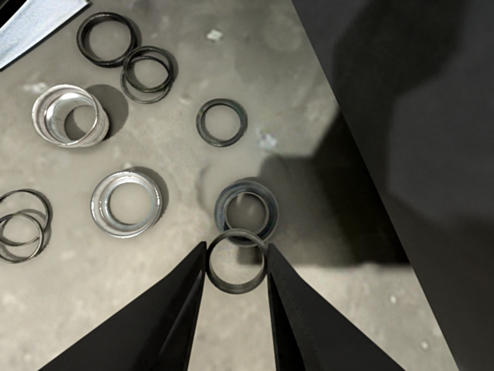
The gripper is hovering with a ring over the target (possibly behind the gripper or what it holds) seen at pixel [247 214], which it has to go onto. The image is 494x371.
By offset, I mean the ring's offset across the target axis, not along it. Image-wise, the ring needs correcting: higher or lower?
Higher

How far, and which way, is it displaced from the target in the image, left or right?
6.8 mm left

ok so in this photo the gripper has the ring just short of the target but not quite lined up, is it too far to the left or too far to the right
too far to the left
